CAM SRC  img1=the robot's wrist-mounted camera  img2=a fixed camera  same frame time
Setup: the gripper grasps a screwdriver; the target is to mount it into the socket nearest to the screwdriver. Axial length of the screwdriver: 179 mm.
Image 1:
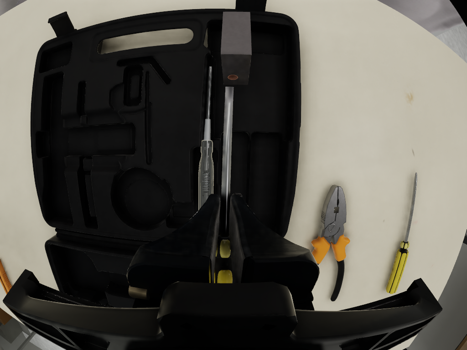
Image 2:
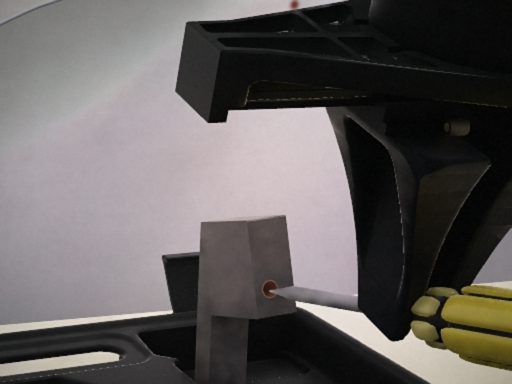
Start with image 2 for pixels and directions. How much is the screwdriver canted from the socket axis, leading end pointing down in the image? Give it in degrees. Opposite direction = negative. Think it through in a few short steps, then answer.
Leading end at x=275, y=290
50 mm back along its center line: x=354, y=303
If it were straight, that would be at x=355, y=294
The difference has a component of 8.9 px down in the image
At about 3.17 px/mm, that's 8.9 / 3.17 = 2.8 mm
Its tail end leans asin(2.8 / 50) = 3° that way, so its leading end points up in the image
Final answer: -3

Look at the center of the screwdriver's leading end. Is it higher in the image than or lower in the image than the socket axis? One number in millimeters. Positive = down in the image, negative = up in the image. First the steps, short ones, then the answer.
Leading end at x=275, y=290, socket at x=270, y=289
Gap along the axis ≈ 7.2 mm
Pushed straight in, it lands at x=265, y=289
Its miss has a component of 1.1 px down in the image
Scale that way ≈ 2.84 px/mm
Offset = 1.1 / 2.84 = 0.4 mm
Final answer: 0.4

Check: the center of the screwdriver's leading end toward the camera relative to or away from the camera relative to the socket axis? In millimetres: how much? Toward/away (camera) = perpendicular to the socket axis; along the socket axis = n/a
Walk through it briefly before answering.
Image 2: leading end at x=275, y=290, socket at x=270, y=289
Image 1: leading end at x=229, y=87, socket at x=232, y=77
Let g be the gap along the axis, d the offset away from image 2's camera, and s the offset downward in image 2
s ≈ 0.4 mm
In image 2 it looks 2.0 mm out along the axis: 0.5 g + 0.86 d = 2.0
In image 1 it looks 6.2 mm out along the axis: 0.86 g + 0.09 d + 0.51 s = 6.2
Solving: g = 7.2 mm, d = -1.8 mm
Final answer: Toward, 1.8 mm
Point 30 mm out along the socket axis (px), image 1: x=232, y=121
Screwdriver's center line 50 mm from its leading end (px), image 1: x=226, y=167
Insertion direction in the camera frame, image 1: [0.01, -1.00, 0.09]
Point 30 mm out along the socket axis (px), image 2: x=315, y=291
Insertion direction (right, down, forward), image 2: [-0.49, 0.04, 0.87]
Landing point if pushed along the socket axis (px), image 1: x=229, y=77

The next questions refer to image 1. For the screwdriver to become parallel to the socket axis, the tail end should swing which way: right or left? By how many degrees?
Right, 1 deg
